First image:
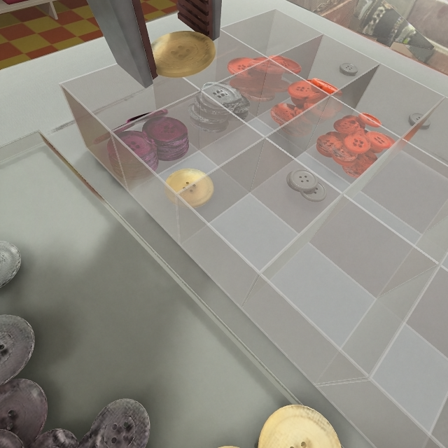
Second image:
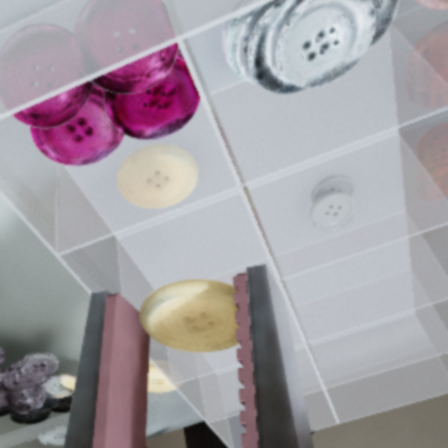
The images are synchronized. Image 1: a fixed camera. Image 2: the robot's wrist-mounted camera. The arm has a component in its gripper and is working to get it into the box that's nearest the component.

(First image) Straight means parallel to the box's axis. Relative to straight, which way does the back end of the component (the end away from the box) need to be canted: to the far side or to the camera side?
Far side

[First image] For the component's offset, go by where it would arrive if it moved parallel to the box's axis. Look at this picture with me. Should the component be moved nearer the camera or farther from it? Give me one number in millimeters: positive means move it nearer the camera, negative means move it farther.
+16 mm

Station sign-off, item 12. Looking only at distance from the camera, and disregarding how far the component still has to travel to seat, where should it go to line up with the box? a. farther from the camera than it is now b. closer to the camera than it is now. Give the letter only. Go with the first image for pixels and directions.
b
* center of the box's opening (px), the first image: (190, 134)
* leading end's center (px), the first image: (181, 57)
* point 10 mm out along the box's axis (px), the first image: (190, 116)
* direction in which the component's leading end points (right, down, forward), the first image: [0.06, 0.47, 0.88]
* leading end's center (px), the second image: (199, 312)
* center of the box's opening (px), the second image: (175, 268)
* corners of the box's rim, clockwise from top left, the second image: (59, 255), (239, 187), (277, 280), (126, 331)
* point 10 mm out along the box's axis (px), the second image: (180, 294)
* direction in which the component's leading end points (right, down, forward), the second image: [0.05, -0.71, 0.70]
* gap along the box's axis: 28 mm
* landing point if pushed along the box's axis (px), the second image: (182, 232)
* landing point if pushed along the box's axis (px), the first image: (183, 113)
